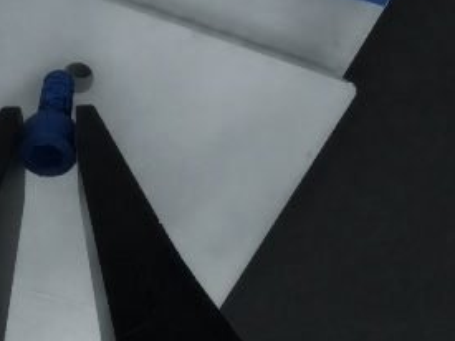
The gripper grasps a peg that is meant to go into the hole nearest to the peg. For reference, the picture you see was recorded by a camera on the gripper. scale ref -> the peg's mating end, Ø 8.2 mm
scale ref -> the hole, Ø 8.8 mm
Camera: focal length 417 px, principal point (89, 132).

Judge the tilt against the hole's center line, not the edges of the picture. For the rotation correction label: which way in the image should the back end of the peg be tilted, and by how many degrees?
Left, 5°
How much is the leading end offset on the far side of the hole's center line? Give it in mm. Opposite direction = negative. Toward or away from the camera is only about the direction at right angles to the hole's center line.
-0.2
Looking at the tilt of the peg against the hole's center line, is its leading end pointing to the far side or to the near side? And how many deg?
Near side, 14°
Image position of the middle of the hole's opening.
(77, 78)
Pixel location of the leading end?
(59, 81)
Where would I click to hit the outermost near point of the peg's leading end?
(63, 69)
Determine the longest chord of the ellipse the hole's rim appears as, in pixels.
32 px
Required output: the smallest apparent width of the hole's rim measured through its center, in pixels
30 px
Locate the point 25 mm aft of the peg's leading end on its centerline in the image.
(49, 144)
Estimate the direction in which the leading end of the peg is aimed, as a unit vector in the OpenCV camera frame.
[0.03, -0.64, 0.77]
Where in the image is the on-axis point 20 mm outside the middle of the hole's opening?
(71, 103)
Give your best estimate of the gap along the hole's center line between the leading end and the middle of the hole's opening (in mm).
7.9 mm
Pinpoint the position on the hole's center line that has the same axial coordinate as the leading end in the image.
(75, 87)
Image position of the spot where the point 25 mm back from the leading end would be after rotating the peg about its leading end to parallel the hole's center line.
(46, 119)
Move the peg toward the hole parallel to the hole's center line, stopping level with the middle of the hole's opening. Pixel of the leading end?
(62, 73)
